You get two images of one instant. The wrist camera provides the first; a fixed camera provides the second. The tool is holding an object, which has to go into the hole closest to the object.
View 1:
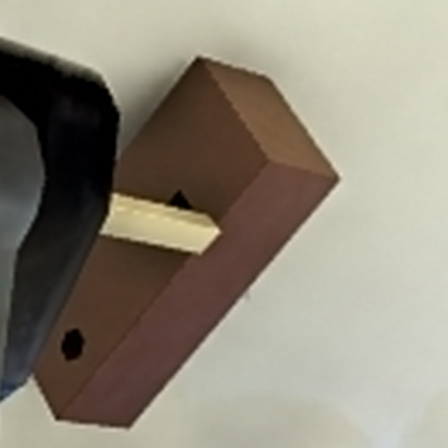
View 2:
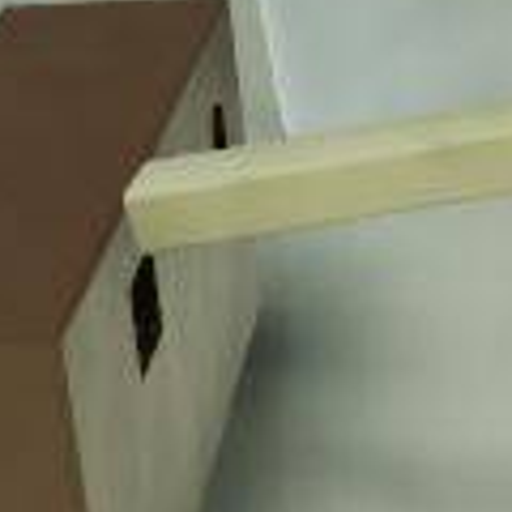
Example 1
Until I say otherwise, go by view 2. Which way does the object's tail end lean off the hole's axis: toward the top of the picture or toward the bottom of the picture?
up
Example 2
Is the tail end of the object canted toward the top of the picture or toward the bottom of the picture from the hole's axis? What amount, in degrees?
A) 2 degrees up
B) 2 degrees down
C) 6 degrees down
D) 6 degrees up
D
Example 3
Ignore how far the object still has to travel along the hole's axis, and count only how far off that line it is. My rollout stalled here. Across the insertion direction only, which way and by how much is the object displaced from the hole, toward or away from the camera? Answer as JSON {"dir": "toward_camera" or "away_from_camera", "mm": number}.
{"dir": "toward_camera", "mm": 7.5}
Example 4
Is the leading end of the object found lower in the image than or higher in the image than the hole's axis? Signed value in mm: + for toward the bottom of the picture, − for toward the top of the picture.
-6.5
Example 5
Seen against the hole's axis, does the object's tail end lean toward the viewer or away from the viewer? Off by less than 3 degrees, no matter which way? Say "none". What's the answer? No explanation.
toward
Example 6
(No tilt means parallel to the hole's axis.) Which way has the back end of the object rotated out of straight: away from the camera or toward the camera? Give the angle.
Toward the camera, 10°
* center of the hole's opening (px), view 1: (174,217)
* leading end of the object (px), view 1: (203,234)
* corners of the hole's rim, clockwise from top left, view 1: (179,188), (195,214), (169,247), (153,221)
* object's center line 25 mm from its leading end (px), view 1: (117,216)
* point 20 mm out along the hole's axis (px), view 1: (89,198)
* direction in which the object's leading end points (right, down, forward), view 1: [0.60, 0.10, 0.80]
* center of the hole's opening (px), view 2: (146,310)
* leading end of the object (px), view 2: (144,208)
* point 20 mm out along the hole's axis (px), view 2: (449,296)
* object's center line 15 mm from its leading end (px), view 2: (373,169)
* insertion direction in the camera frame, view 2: [-1.00, 0.05, 0.03]
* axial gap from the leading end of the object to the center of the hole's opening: 1.8 mm
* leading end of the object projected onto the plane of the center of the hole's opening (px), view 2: (116,209)
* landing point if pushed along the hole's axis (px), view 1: (210,235)
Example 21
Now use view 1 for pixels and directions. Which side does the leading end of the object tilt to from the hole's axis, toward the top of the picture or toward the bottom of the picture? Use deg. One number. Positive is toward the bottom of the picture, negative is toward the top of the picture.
0
